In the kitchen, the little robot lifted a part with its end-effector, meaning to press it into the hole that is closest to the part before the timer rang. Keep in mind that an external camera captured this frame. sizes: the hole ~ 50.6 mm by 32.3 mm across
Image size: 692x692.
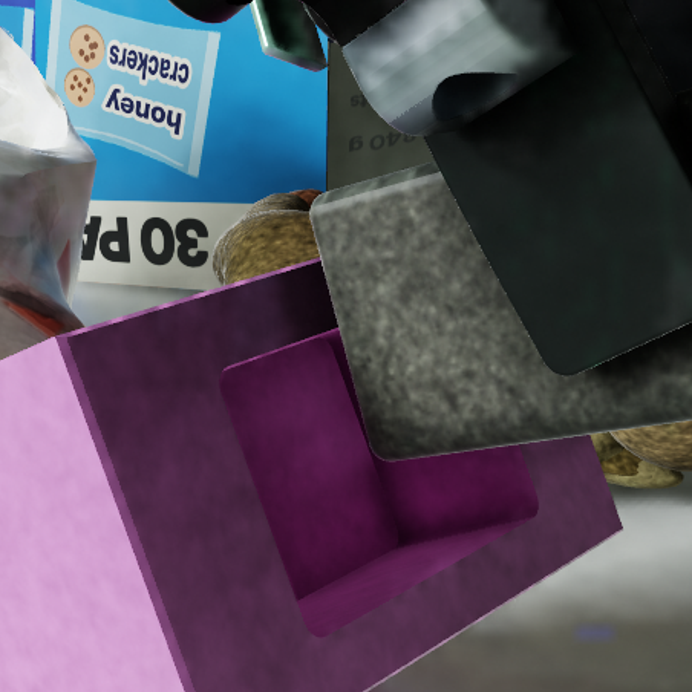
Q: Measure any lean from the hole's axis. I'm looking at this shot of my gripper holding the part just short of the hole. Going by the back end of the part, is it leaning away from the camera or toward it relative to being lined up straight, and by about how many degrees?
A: Away from the camera, 4°
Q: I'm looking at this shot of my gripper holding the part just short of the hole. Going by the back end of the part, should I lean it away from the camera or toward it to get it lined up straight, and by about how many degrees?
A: Toward the camera, 4°
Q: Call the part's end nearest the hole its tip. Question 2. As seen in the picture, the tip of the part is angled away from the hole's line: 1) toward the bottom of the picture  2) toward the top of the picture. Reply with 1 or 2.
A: 2
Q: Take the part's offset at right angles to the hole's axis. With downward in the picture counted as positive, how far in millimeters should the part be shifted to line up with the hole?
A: +16.4 mm
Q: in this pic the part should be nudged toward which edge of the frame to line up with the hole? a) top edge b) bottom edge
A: b
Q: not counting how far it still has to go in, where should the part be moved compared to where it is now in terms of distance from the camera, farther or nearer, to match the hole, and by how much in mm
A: nearer, 11.7 mm
